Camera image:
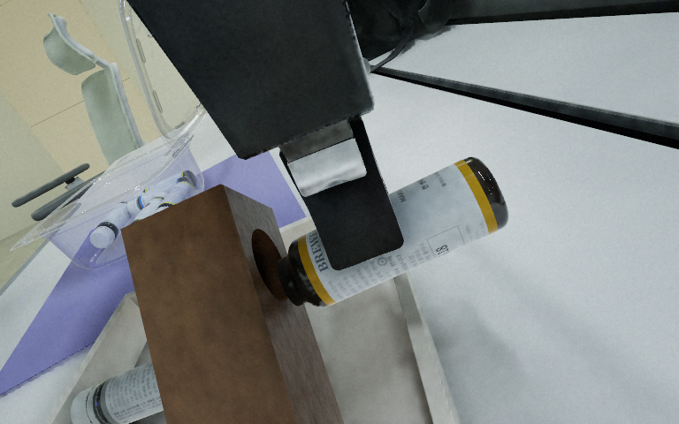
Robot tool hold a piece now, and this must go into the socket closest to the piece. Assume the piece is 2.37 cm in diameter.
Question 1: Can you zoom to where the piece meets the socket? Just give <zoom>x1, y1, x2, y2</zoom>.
<zoom>200, 64, 560, 424</zoom>
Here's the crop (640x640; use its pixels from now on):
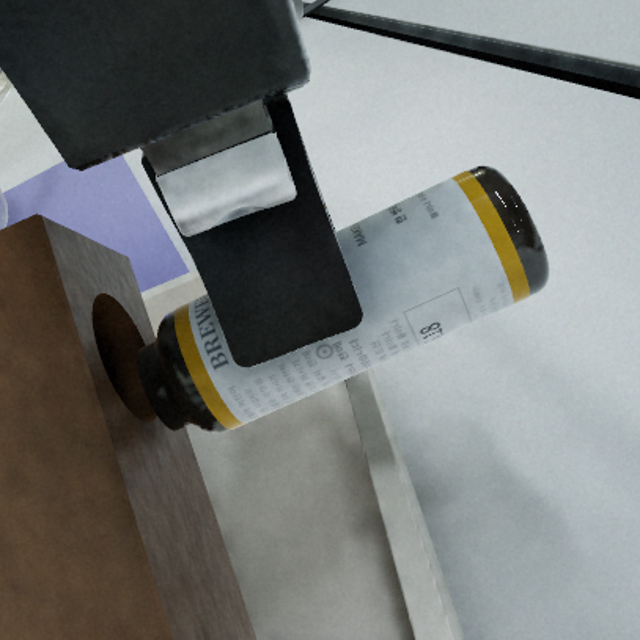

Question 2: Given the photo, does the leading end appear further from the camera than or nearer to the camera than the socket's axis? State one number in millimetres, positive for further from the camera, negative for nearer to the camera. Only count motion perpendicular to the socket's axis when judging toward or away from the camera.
2.8

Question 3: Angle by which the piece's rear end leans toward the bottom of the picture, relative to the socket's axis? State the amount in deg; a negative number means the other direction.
-3

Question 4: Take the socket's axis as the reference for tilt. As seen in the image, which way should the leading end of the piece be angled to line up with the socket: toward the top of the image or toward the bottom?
top

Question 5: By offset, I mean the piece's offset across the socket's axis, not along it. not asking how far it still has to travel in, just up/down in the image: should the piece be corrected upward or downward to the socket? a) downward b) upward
b

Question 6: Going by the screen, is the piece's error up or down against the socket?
The error is down on the screen.
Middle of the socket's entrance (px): (127, 356)
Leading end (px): (159, 388)
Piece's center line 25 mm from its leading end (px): (284, 331)
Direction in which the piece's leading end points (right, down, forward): [-0.89, 0.43, 0.14]
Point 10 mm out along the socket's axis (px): (177, 336)
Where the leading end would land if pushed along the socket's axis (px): (147, 393)
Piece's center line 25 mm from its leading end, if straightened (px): (287, 337)
